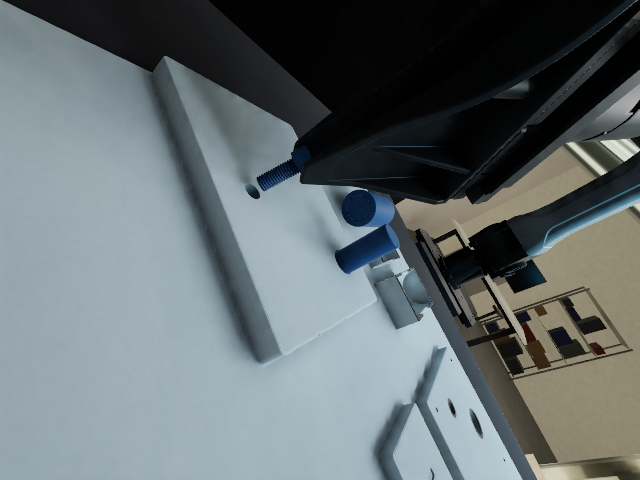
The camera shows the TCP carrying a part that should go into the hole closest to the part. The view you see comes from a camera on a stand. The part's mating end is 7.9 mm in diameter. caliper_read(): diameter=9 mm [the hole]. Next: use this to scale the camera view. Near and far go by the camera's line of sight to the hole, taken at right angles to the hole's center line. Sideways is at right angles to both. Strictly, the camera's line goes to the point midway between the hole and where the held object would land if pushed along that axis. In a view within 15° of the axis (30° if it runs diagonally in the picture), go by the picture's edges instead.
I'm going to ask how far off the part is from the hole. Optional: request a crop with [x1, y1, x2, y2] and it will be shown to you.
[220, 130, 320, 230]
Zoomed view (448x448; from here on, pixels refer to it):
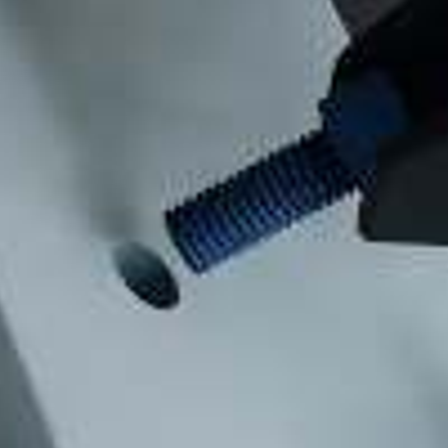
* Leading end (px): (180, 244)
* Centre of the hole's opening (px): (146, 273)
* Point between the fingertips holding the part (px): (350, 149)
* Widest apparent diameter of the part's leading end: 76 px
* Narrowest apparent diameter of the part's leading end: 14 px
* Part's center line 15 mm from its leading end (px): (303, 178)
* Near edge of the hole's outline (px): (129, 287)
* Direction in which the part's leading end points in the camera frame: [-0.89, 0.45, 0.10]
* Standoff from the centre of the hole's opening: 5.5 mm
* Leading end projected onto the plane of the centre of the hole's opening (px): (147, 272)
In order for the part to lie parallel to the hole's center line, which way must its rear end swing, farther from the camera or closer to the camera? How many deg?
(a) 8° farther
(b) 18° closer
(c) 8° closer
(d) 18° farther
b
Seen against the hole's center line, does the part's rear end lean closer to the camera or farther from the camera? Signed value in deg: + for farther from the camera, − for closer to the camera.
18
